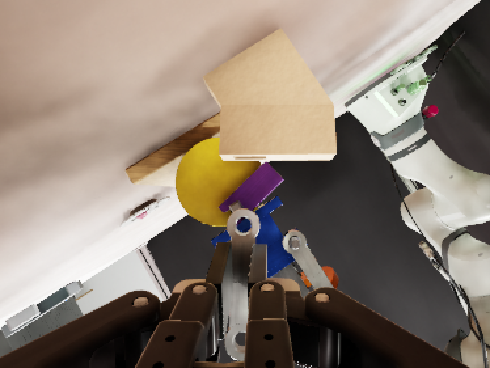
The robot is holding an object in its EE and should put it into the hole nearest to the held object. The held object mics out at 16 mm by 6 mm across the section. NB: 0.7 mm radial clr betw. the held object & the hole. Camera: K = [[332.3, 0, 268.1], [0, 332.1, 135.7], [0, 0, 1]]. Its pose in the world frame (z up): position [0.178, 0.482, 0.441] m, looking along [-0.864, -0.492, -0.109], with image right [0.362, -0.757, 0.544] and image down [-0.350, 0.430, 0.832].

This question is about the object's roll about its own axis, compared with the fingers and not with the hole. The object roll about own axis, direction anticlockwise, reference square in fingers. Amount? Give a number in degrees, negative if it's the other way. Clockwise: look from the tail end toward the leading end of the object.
0
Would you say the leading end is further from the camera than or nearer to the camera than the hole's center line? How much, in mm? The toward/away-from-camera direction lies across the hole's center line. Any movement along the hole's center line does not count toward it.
Hard to tell from this view: somewhere between 14 mm nearer and 0 mm. I'd look again from closer, or from another side.
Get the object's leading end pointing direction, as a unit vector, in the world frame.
[0.19, -0.51, -0.84]
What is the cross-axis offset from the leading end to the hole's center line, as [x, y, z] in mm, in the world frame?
[-3.0, -3.4, 1.9]
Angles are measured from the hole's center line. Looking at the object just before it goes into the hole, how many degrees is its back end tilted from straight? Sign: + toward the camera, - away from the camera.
-6°
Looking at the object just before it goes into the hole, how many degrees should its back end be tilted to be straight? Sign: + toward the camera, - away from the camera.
+6°
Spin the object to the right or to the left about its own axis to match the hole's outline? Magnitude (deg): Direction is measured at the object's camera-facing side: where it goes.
Left, 1 degree
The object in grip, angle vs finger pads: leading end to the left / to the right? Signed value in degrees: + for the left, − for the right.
0
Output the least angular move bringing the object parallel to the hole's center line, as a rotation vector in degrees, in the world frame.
[-2, 4, -3]
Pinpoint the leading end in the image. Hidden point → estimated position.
(243, 208)
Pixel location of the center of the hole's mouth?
(250, 157)
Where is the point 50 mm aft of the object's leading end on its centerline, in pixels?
(242, 317)
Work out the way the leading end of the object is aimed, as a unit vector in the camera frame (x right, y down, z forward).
[0.00, -0.98, 0.18]
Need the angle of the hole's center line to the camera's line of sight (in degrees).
77 degrees
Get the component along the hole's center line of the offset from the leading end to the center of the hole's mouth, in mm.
27 mm
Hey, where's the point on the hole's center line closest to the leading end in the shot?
(249, 209)
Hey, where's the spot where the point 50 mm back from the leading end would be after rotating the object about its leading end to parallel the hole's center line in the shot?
(242, 320)
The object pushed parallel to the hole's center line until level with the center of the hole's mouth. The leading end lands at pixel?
(244, 156)
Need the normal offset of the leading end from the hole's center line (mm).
5 mm
